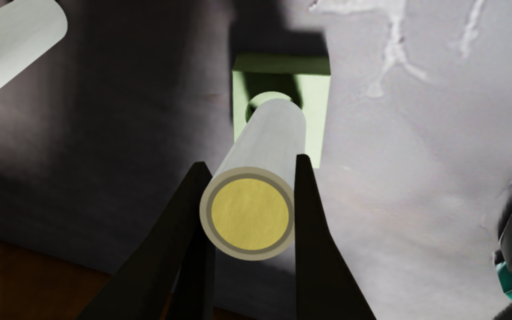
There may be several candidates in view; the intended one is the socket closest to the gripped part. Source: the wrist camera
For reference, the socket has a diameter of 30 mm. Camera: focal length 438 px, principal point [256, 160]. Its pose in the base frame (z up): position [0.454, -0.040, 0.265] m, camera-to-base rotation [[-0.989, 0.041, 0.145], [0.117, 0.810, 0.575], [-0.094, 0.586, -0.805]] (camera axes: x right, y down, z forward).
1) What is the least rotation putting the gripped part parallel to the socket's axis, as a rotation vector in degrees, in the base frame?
[-18, 0, 0]
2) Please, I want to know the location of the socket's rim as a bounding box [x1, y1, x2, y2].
[245, 91, 300, 139]
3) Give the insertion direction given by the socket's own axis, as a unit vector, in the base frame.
[0.00, 0.00, -1.00]
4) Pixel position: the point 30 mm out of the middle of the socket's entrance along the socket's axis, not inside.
[268, 147]
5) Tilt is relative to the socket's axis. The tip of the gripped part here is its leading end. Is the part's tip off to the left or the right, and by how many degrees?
The right, 3.1°
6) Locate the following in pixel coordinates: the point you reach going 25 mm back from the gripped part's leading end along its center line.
[274, 138]
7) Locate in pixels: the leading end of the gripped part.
[278, 126]
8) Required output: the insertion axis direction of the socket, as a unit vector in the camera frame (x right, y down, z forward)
[0.09, -0.59, 0.81]
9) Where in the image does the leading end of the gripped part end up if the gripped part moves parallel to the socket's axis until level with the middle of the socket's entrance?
[279, 115]
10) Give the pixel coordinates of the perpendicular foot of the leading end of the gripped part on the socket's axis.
[271, 127]
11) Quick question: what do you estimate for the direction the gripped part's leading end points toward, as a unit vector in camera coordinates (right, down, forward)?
[0.12, -0.30, 0.95]
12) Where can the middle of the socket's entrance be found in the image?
[272, 116]
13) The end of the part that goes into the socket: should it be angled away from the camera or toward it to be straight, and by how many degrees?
Toward the camera, 18.0°
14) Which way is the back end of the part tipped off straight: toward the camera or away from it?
The back end is tipped toward the camera.
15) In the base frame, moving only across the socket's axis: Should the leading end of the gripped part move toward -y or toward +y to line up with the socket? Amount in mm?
0.4 mm +y
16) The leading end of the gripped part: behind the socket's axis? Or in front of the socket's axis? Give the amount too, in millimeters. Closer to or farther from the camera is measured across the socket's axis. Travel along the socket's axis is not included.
1.1 mm in front
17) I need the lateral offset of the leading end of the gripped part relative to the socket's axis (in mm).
3.8
